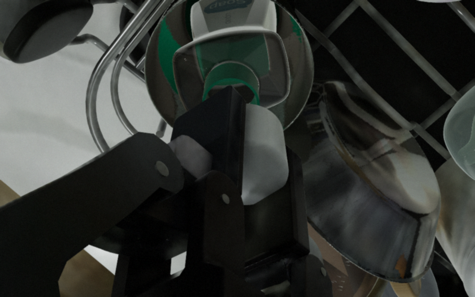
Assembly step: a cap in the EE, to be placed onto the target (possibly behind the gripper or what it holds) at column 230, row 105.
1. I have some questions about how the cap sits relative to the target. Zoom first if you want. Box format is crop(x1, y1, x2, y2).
crop(150, 40, 310, 200)
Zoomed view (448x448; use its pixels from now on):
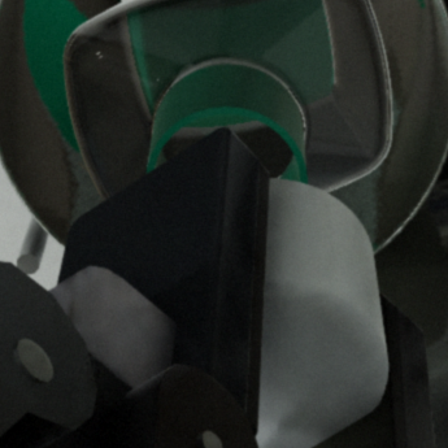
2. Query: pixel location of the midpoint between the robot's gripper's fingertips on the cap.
(263, 275)
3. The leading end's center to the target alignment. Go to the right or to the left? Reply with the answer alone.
left
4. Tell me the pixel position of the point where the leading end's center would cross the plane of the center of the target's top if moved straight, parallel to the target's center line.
(261, 166)
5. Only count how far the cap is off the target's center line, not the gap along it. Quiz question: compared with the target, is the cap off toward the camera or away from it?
Toward it
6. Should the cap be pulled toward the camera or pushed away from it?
pushed
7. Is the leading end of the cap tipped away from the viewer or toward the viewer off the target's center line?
toward
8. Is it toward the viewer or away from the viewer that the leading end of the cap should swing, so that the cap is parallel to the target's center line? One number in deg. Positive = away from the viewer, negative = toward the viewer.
8
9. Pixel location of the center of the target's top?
(226, 183)
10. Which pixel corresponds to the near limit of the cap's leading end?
(265, 176)
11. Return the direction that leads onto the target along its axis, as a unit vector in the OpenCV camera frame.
[0.00, -0.49, 0.87]
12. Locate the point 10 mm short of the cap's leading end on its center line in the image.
(267, 327)
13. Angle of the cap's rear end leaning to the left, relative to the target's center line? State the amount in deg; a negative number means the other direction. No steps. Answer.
-1
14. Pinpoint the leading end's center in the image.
(265, 269)
